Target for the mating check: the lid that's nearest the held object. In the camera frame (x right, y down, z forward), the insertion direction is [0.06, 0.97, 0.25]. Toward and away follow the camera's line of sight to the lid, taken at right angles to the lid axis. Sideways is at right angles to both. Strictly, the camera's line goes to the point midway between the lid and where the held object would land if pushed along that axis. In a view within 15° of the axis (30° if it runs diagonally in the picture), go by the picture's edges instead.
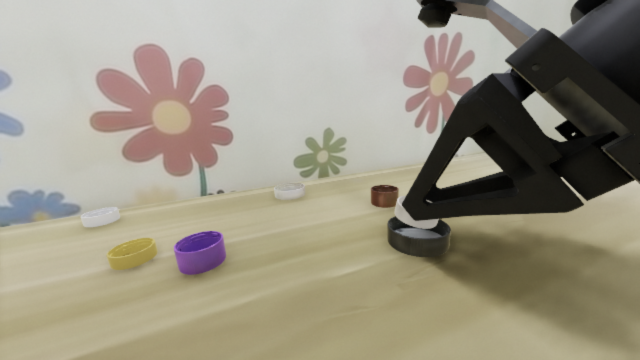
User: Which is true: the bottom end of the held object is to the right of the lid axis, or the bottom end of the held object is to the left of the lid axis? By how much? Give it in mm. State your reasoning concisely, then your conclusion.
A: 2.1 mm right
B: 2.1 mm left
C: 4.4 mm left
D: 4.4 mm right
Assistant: Leading end at x=414, y=217, lid at x=417, y=225
Gap along the axis ≈ 5.4 mm
Pushed straight in, it lands at x=414, y=224
Its miss has a component of 3.0 px left
Scale that way ≈ 1.46 px/mm
Offset = 3.0 / 1.46 = 2.1 mm
So: B

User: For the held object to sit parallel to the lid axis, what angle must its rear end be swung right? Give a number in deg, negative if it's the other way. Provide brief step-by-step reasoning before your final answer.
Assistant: Leading end at x=414, y=217
10 mm back along its center line: x=418, y=205
If it were straight, that would be at x=415, y=205
The difference has a component of 3.0 px right
At about 1.49 px/mm, that's 3.0 / 1.49 = 2.0 mm
Its rear end leans asin(2.0 / 10) = 12° that way, so its leading end points left
So: -12

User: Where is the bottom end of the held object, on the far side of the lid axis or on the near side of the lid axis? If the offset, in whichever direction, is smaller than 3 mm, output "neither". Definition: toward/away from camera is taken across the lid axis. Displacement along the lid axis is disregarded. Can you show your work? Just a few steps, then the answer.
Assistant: Leading end at x=414, y=217, lid at x=417, y=225
Gap along the axis ≈ 5.4 mm
Pushed straight in, it lands at x=414, y=224
Its miss has a component of 0.2 px to the far side
Scale that way ≈ 0.56 px/mm
Offset = 0.2 / 0.56 = 0.4 mm
So: neither

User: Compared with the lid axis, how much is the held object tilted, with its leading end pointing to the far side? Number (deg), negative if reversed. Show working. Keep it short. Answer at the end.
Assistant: If it were straight, the held object would be seen about 67° from end-on
It's seen about 64° from end-on
Its rear end leans 67 - 64 = 3° to the near side, so its leading end points to the far side
So: 3

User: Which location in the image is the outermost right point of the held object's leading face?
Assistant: x=436, y=223

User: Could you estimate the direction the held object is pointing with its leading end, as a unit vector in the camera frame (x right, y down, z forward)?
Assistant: [-0.11, 0.92, 0.37]

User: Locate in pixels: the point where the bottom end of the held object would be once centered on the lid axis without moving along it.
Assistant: x=417, y=218
